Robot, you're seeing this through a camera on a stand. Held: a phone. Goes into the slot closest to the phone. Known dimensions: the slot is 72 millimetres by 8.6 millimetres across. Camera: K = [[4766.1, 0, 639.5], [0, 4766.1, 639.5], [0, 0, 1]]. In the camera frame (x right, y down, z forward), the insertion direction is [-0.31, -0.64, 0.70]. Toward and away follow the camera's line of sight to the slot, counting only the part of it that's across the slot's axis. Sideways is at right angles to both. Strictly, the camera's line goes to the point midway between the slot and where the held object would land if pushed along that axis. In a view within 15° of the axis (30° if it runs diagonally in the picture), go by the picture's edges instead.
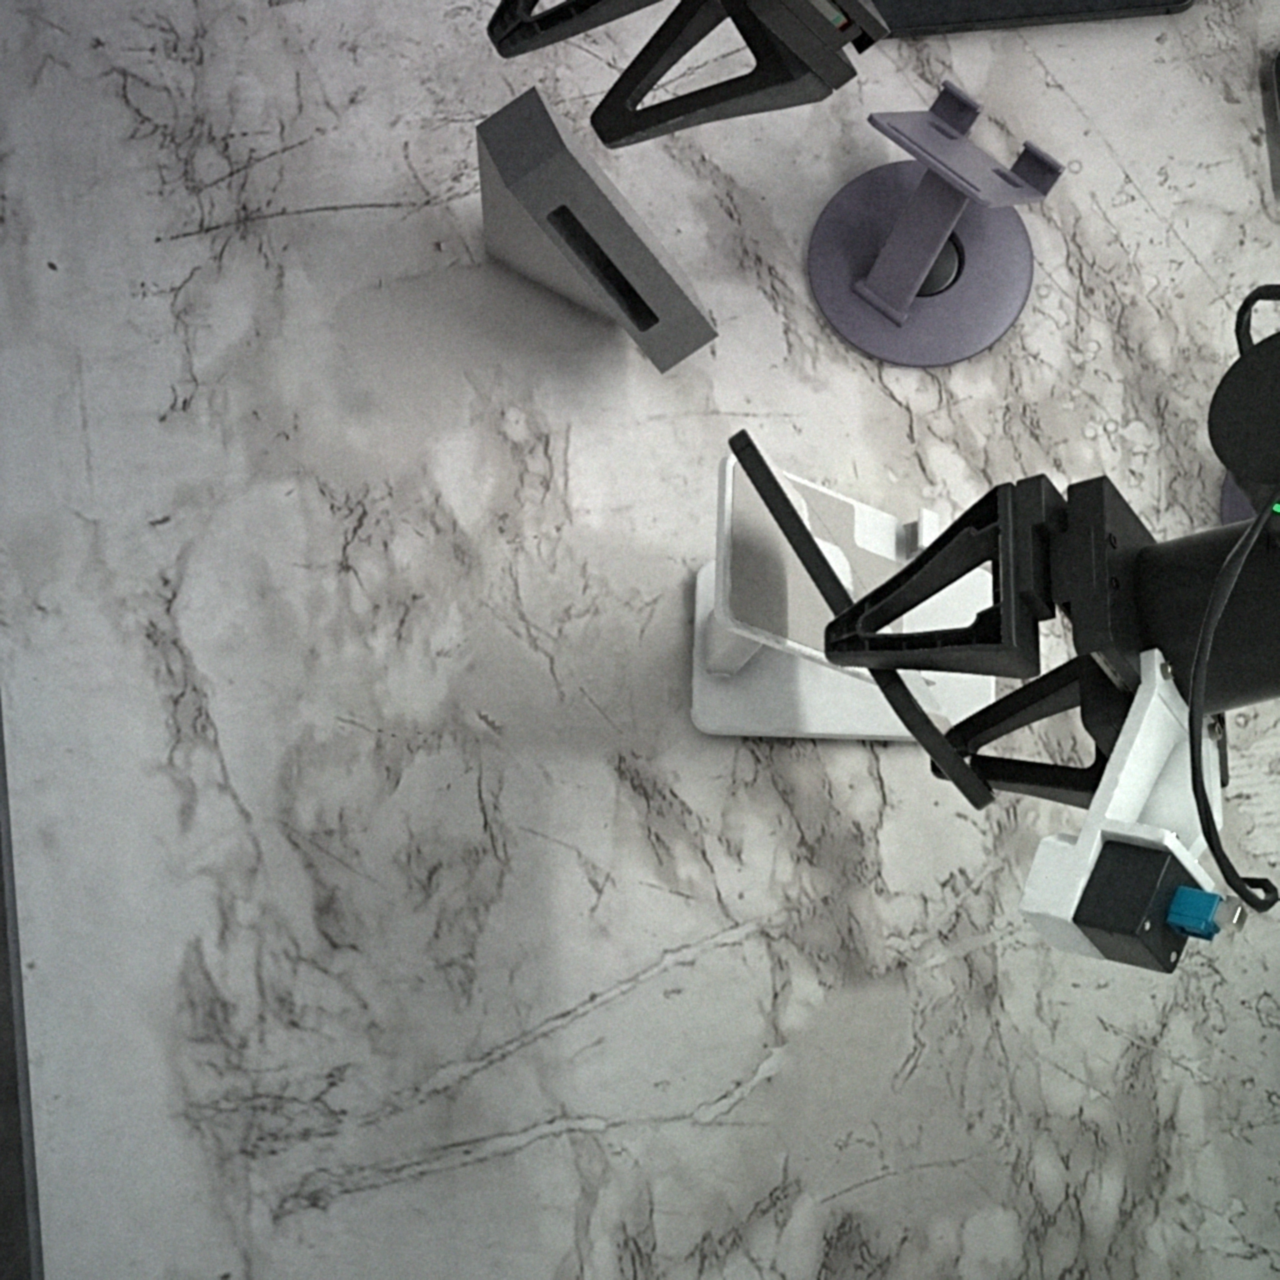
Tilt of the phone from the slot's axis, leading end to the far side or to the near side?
Near side
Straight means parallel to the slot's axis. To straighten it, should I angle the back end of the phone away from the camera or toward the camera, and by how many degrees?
Toward the camera, 4 degrees
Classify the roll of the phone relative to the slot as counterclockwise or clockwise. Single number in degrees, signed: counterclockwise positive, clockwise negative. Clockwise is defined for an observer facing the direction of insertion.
-1
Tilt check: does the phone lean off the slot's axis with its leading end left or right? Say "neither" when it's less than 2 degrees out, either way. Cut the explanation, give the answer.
Left
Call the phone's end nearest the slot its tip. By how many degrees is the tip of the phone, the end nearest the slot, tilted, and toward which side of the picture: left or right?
3° to the left
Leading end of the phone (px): (771, 476)
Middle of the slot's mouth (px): (603, 269)
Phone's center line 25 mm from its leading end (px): (800, 523)
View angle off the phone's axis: 48 degrees
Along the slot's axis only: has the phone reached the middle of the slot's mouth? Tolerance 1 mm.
No
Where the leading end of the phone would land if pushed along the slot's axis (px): (652, 252)
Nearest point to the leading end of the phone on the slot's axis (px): (719, 494)
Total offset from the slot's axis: 18.9 mm
